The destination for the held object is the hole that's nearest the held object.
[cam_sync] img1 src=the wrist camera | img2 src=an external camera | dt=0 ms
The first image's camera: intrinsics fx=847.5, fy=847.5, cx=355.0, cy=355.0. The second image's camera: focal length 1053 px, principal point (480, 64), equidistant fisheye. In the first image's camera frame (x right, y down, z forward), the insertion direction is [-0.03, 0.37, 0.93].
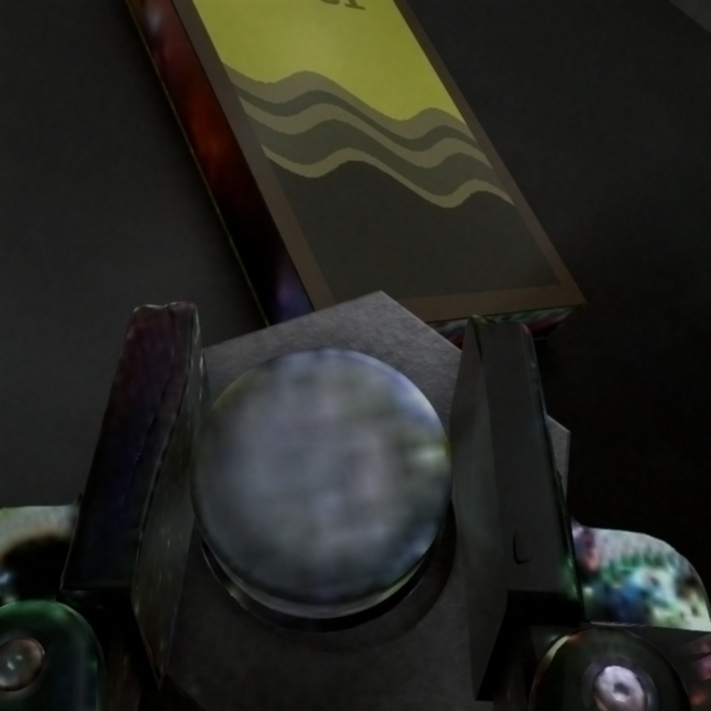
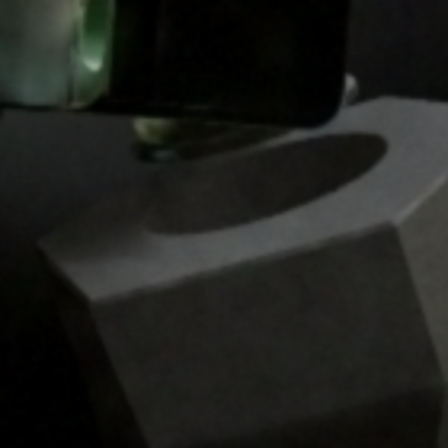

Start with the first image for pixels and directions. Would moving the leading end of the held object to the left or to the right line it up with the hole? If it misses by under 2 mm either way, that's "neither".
right
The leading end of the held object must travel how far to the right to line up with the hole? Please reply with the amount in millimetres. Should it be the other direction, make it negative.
2.9
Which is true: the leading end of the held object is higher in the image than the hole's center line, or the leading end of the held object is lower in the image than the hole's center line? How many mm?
0.0 mm
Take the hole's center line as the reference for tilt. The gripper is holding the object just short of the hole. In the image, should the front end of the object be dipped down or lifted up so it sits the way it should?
up
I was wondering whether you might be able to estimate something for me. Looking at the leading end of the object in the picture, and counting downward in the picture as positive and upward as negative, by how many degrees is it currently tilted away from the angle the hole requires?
+2°
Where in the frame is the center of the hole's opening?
(342, 515)
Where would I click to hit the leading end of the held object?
(321, 504)
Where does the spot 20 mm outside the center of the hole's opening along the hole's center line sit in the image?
(345, 483)
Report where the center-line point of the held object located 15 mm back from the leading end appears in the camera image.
(320, 474)
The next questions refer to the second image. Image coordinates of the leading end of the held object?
(246, 124)
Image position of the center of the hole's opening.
(263, 180)
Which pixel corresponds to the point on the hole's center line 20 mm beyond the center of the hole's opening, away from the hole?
(218, 39)
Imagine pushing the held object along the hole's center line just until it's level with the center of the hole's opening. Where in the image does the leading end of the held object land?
(262, 174)
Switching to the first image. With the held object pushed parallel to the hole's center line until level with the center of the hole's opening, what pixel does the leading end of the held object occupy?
(321, 515)
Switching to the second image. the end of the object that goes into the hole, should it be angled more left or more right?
right
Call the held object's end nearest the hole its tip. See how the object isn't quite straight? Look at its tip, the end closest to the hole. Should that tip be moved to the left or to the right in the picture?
Right
